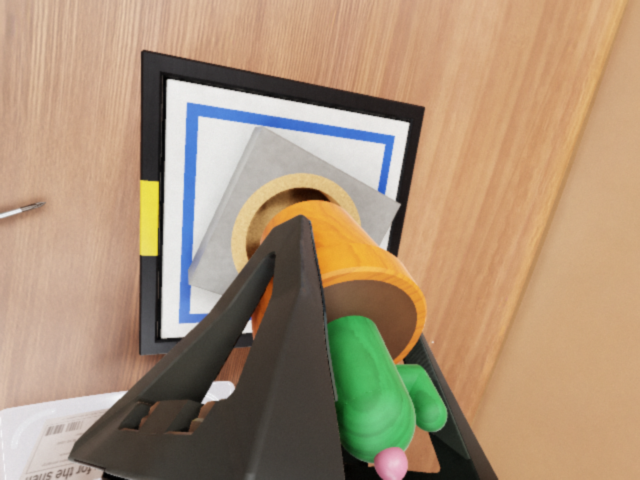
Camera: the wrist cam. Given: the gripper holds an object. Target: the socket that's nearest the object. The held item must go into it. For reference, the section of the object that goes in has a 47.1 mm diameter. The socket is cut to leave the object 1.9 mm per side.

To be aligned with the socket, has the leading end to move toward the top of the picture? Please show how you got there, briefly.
Leading end at (309, 243), socket at (300, 241)
Gap along the axis ≈ 7.7 mm
Pushed straight in, it lands at (304, 238)
Its miss has a component of 2.9 px toward the top of the picture
Scale that way ≈ 2.05 px/mm
Offset = 2.9 / 2.05 = 1.4 mm
=> no
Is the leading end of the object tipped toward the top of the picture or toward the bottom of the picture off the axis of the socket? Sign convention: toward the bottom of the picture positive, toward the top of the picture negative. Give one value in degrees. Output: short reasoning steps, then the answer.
Leading end at (309, 243)
50 mm back along its center line: (340, 325)
If it were straight, that would be at (358, 285)
The difference has a component of 40.6 px toward the bottom of the picture
At about 2.74 px/mm, that's 40.6 / 2.74 = 14.8 mm
Its rear end leans asin(14.8 / 50) = 17° that way, so its leading end points toward the top of the picture
=> -17
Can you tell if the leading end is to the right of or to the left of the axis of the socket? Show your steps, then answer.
Leading end at (309, 243), socket at (300, 241)
Gap along the axis ≈ 7.7 mm
Pushed straight in, it lands at (304, 238)
Its miss has a component of 3.6 px to the right
Scale that way ≈ 2.05 px/mm
Offset = 3.6 / 2.05 = 1.8 mm
=> right
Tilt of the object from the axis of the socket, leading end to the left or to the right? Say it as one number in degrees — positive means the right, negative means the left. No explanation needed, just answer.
+6
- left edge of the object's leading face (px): (259, 245)
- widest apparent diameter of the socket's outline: 109 px
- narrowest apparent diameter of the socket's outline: 99 px
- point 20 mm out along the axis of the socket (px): (314, 254)
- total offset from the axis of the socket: 2.2 mm
